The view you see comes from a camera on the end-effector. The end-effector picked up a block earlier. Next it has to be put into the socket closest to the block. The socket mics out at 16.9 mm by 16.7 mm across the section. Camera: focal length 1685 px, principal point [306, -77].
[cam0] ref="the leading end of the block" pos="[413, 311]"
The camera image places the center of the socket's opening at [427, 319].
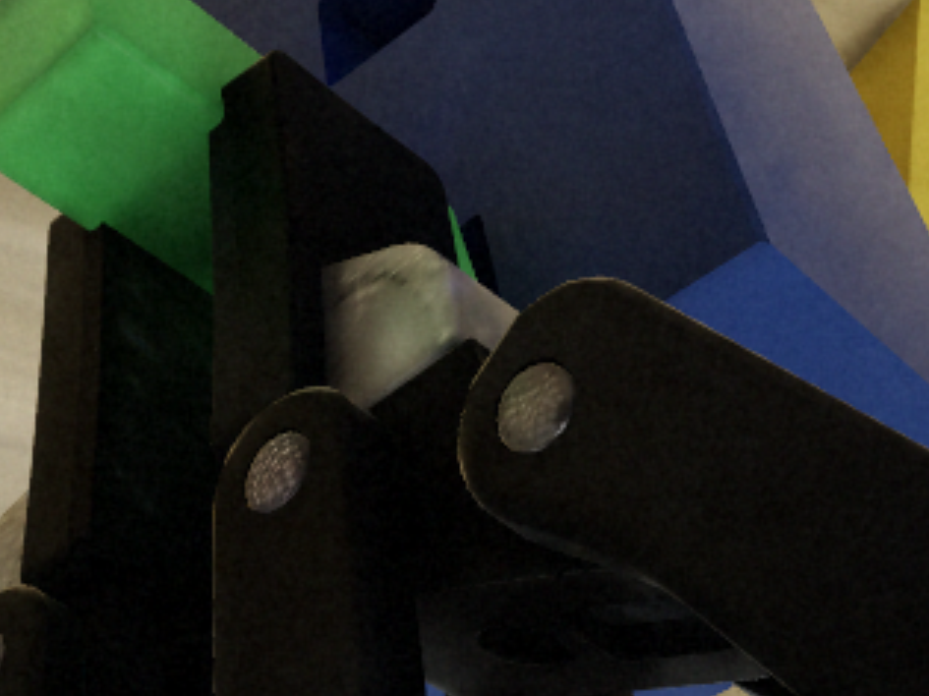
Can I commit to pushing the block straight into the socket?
No. Turn the block 5° clockwise, as seen from its back end. Then push it straight in.

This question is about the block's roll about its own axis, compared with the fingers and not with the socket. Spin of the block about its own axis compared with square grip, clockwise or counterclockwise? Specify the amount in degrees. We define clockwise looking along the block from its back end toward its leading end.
5° counterclockwise

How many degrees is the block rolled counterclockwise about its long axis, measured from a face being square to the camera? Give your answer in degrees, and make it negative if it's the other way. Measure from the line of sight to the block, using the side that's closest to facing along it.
-28

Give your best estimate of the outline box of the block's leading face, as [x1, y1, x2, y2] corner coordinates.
[340, 207, 497, 421]

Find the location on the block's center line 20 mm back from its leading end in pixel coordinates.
[268, 208]

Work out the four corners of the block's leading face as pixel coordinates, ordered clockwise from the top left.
[340, 300], [458, 207], [497, 323], [367, 421]

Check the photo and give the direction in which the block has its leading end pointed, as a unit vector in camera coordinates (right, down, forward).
[0.67, 0.57, 0.47]

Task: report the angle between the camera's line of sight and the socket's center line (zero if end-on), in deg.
51

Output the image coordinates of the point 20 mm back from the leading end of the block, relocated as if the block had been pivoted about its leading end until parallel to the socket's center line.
[268, 206]

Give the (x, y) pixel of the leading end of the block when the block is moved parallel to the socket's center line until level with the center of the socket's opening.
[428, 322]
